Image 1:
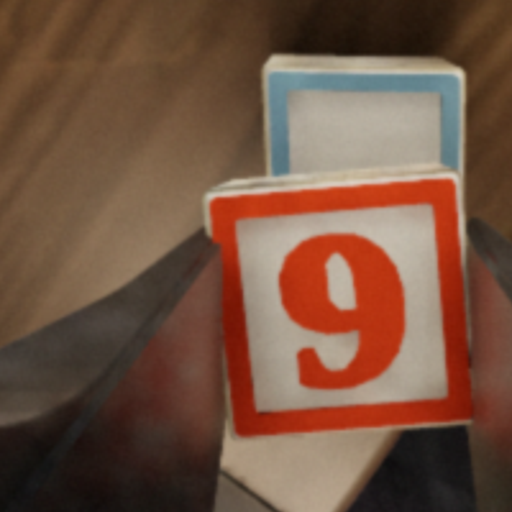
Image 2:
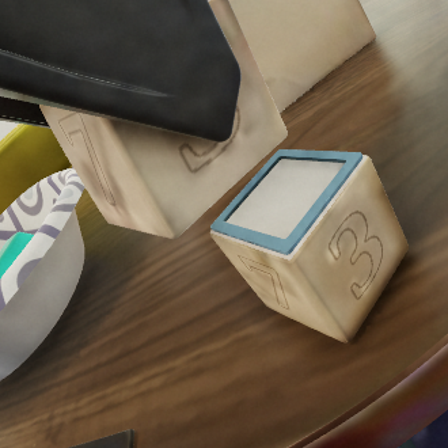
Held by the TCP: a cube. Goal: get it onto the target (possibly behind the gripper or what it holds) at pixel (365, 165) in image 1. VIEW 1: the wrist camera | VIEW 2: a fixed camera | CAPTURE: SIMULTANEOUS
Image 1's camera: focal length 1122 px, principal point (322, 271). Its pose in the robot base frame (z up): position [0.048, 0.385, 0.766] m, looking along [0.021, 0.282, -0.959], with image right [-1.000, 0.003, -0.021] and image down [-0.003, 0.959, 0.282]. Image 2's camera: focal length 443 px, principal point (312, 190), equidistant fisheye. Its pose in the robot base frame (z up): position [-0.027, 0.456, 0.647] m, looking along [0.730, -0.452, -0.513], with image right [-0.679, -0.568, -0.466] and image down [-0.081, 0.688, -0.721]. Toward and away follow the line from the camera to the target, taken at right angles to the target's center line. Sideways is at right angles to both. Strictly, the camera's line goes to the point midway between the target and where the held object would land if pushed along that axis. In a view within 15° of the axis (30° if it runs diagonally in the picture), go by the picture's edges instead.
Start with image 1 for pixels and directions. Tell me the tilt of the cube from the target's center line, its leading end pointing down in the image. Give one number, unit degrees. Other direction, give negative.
7
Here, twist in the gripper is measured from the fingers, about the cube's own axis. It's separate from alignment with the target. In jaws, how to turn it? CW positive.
+5°
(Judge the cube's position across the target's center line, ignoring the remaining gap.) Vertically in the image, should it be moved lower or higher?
Higher
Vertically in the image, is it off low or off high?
Low
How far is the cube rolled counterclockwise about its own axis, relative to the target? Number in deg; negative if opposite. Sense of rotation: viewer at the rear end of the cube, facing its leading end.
5
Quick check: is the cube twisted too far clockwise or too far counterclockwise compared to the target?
counterclockwise
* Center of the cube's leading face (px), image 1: (345, 277)
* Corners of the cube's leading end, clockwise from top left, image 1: (228, 180), (442, 160), (458, 373), (251, 390)
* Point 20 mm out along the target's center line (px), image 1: (367, 194)
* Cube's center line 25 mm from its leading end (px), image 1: (342, 313)
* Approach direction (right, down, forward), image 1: [0.02, -0.28, 0.96]
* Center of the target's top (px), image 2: (281, 191)
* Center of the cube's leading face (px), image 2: (193, 182)
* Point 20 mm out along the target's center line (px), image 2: (230, 117)
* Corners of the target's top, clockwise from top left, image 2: (278, 148), (367, 150), (286, 253), (205, 228)
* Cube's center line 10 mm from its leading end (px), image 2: (166, 138)
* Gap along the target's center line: 14.7 mm
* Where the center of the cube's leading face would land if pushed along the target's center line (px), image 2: (235, 234)
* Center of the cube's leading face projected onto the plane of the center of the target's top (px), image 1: (345, 250)
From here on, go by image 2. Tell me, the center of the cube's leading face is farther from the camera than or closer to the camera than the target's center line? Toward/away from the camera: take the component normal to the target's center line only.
Closer
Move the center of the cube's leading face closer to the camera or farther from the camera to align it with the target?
Farther
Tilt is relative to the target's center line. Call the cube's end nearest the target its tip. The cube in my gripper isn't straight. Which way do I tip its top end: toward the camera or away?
Toward the camera.
